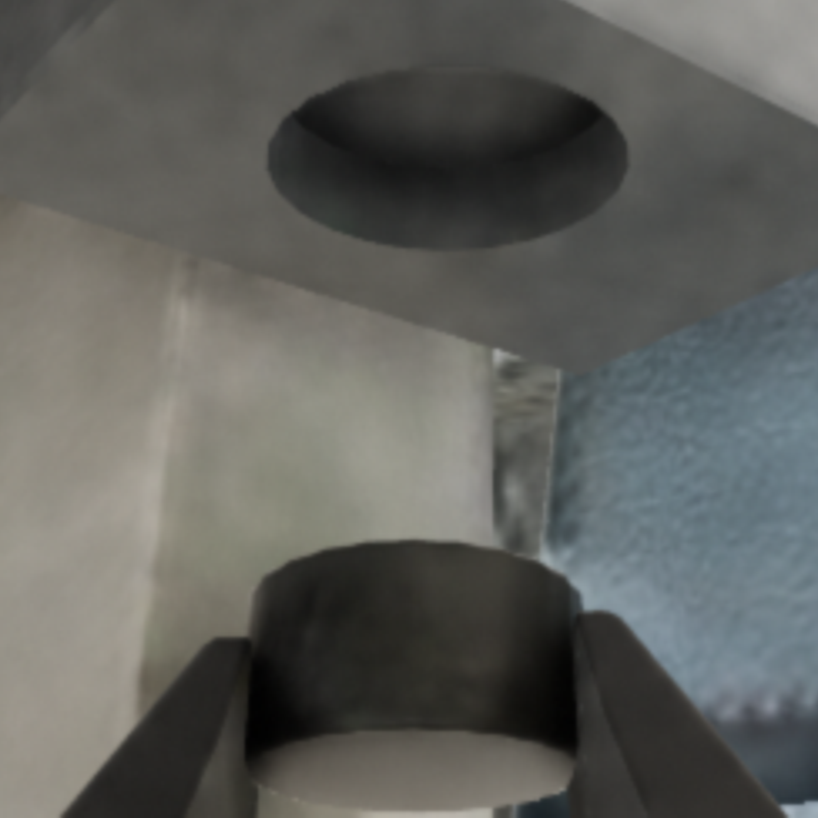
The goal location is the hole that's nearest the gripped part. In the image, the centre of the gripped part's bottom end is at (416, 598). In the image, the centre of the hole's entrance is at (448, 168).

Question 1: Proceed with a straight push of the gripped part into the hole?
No. Tilt the gripped part's rear end 5° further from the camera, pivoting on its leading end. Move the gripped part 2 mm to the right and 17 mm nearer to the camera. Then push it straight in.
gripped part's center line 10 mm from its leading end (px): (414, 731)
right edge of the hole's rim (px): (628, 168)
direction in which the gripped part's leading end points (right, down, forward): [0.00, -0.83, 0.56]
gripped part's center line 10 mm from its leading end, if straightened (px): (415, 734)
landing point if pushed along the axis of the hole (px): (417, 266)
